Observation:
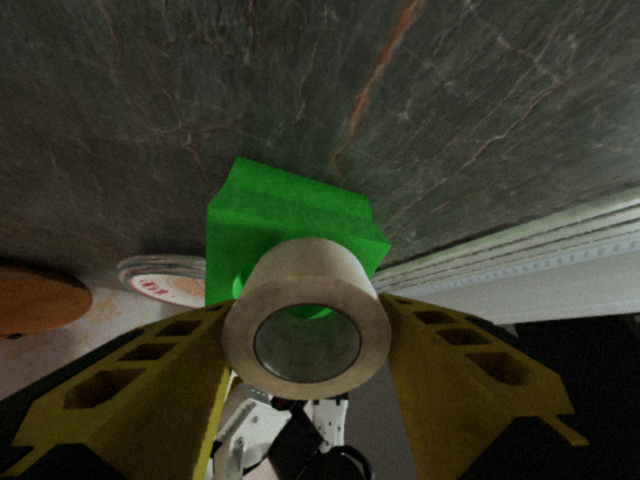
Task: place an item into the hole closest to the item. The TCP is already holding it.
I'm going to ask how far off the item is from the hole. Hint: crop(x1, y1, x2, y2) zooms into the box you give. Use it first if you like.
crop(190, 150, 480, 440)
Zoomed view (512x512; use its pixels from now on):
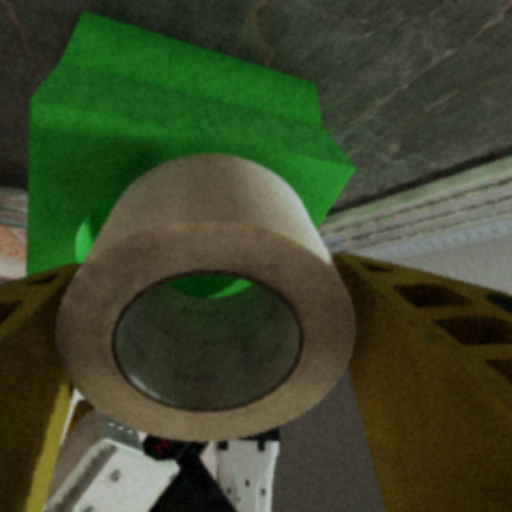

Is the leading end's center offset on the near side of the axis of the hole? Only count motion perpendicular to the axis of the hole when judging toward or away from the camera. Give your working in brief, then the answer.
Leading end at (210, 248), hole at (172, 251)
Gap along the axis ≈ 11.9 mm
Pushed straight in, it lands at (206, 222)
Its miss has a component of 25.6 px to the near side
Scale that way ≈ 1.91 px/mm
Offset = 25.6 / 1.91 = 13.4 mm
Answer: Yes

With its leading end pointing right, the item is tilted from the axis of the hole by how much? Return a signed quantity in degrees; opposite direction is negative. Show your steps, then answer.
Leading end at (210, 248)
30 mm back along its center line: (209, 324)
If it were straight, that would be at (223, 341)
The difference has a component of 13.6 px left
At about 4.07 px/mm, that's 13.6 / 4.07 = 3.3 mm
Its tail end leans asin(3.3 / 30) = 6° that way, so its leading end points right
Answer: 6

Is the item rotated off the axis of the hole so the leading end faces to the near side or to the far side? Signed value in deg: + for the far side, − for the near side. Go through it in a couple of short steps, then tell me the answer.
If it were straight, the item would be seen about 49° from end-on
It's seen about 36° from end-on
Its tail end leans 49 - 36 = 13° to the near side, so its leading end points to the far side
Answer: 13
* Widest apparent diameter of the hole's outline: 185 px
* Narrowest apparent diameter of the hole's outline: 125 px
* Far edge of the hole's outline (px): (179, 304)
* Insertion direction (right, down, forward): [-0.15, -0.56, 0.82]
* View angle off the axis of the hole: 49°
